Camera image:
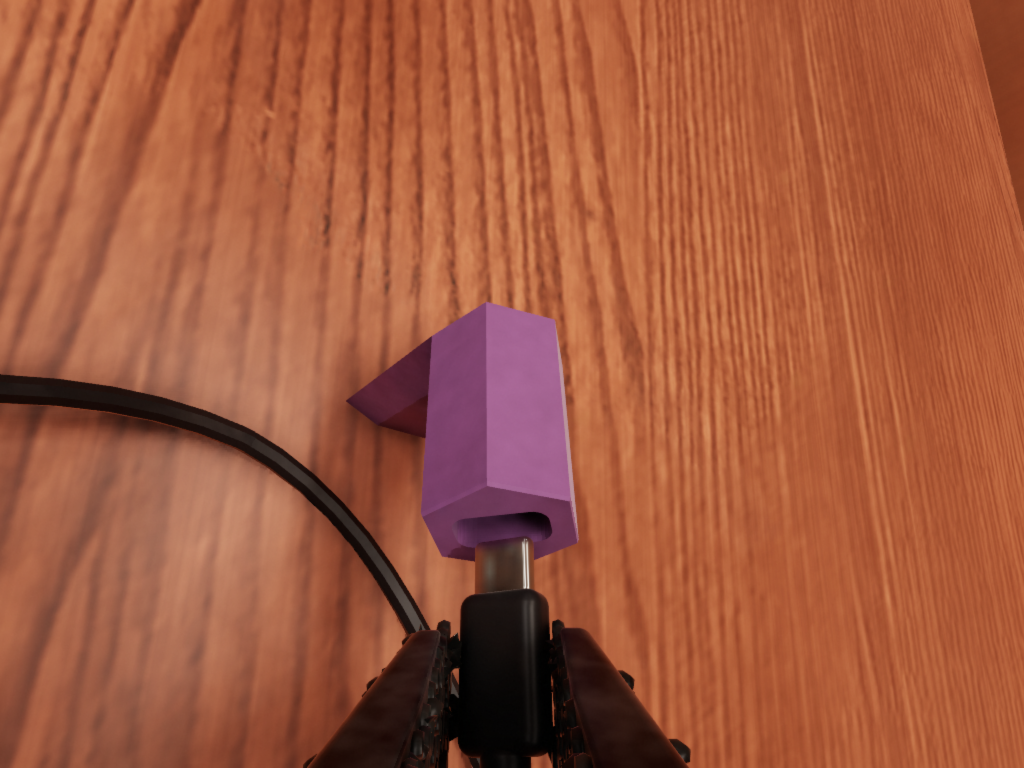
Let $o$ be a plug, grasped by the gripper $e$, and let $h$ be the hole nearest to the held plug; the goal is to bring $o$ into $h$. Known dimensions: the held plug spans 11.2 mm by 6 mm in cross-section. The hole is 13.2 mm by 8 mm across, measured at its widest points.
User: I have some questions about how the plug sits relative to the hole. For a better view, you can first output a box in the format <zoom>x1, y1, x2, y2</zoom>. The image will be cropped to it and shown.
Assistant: <zoom>270, 308, 730, 768</zoom>
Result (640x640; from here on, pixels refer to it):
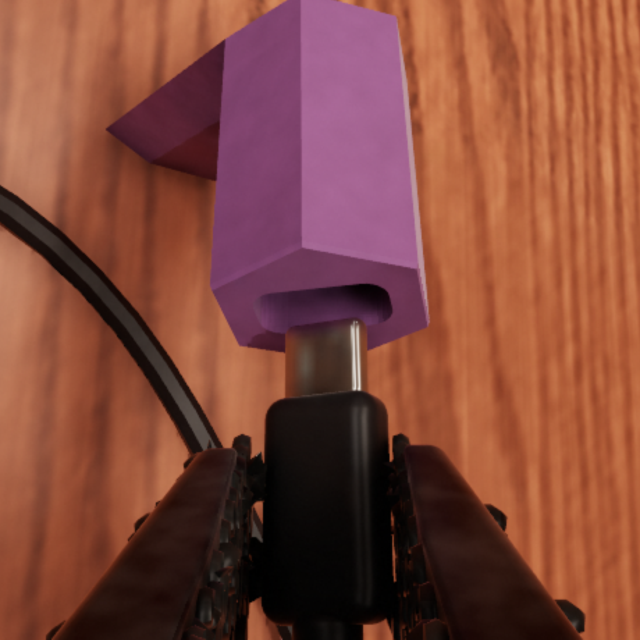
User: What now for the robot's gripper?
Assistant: Tilt the plug's rear end 13 degrees toward the camera, pivoting on its leading end. Turn it 16 degrees clockwise, as seen from its rear end. Then slide it straight in.
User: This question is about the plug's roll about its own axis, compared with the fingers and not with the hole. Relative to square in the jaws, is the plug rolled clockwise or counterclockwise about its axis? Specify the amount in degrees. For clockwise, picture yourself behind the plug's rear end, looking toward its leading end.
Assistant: counterclockwise, 25 degrees
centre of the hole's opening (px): (323, 309)
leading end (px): (325, 322)
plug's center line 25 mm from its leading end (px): (327, 612)
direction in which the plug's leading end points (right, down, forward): [-0.01, -0.88, 0.47]
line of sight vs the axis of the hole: 61 degrees
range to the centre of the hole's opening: 10.2 cm
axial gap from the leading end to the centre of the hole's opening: 1 mm
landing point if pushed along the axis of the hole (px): (325, 309)
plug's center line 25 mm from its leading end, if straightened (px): (331, 601)
